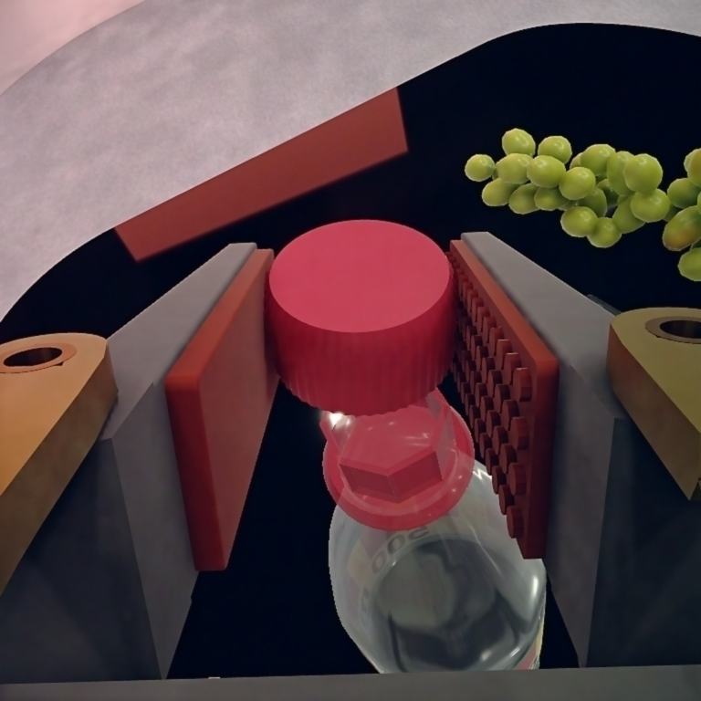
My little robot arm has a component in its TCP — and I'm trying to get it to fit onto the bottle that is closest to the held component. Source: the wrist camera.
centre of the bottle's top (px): (383, 415)
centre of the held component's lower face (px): (363, 345)
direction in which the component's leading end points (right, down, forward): [0.05, 0.70, 0.71]
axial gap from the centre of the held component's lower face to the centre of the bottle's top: 19 mm
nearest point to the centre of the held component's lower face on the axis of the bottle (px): (363, 356)
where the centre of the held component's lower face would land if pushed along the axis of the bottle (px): (382, 405)

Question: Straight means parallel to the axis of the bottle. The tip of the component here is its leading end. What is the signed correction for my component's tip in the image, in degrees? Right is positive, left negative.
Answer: 11°

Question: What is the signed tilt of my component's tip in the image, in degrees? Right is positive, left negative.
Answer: -11°

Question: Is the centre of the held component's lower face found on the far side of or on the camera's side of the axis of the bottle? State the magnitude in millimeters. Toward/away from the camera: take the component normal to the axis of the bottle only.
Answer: far side, 2 mm

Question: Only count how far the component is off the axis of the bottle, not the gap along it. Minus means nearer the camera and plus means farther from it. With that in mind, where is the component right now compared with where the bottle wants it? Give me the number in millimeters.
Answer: +2 mm

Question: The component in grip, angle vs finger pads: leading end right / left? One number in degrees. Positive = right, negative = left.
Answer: 0
